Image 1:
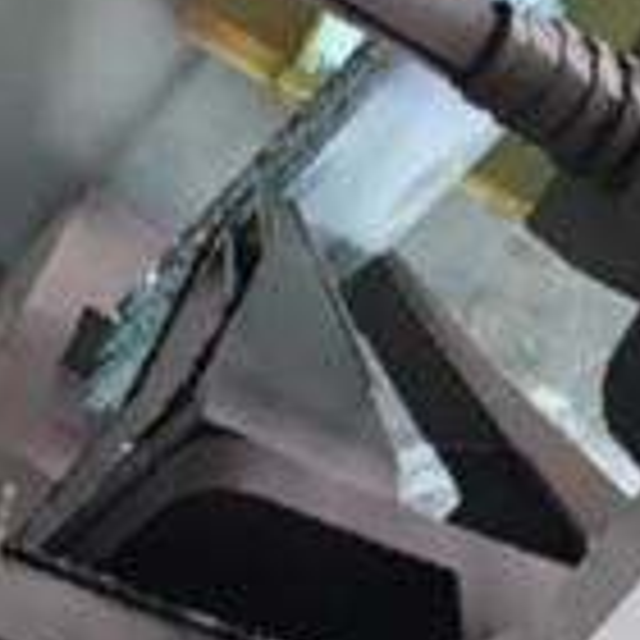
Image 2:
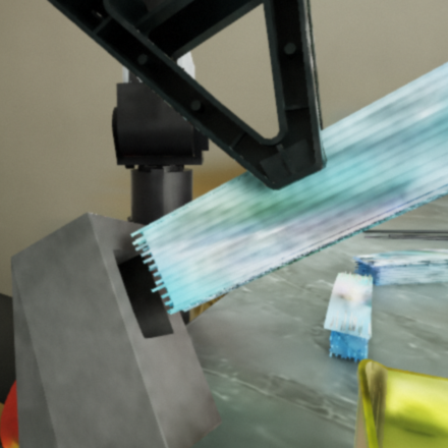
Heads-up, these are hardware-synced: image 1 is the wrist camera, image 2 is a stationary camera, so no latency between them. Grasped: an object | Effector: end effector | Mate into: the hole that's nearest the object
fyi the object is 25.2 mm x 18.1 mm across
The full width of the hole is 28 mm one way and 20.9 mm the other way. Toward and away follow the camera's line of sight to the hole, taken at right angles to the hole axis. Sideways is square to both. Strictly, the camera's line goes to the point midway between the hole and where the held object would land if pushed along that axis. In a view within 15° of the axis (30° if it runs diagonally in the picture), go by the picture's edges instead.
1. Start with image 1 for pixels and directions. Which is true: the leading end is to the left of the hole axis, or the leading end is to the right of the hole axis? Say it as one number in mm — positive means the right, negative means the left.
2.5
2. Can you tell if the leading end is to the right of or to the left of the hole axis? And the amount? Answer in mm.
2.5 mm right
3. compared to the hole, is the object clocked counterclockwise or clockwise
counterclockwise
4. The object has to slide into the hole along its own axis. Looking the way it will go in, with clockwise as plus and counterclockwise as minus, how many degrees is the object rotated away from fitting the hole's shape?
-2°
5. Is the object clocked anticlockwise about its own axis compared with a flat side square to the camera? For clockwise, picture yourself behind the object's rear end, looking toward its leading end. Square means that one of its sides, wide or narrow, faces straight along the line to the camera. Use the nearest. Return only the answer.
yes
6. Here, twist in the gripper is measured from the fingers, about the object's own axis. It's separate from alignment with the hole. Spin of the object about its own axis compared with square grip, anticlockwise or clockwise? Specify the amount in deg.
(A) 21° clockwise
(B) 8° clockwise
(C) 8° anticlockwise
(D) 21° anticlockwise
B
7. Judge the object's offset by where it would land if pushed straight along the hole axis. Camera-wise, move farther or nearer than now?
Farther
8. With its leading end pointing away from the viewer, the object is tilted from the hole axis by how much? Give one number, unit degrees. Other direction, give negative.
1
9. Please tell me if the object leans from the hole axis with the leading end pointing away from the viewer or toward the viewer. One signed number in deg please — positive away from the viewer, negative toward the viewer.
1
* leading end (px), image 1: [138, 379]
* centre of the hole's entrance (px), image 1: [112, 384]
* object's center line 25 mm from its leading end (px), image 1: [217, 300]
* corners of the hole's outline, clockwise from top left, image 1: [87, 302], [180, 365], [140, 471], [37, 404]
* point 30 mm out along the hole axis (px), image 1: [207, 291]
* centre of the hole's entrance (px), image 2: [143, 291]
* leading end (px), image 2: [157, 274]
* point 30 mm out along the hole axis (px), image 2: [229, 252]
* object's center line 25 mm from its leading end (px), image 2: [230, 238]
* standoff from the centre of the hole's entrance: 7.2 mm
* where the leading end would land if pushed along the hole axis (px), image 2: [137, 283]
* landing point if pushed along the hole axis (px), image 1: [116, 400]
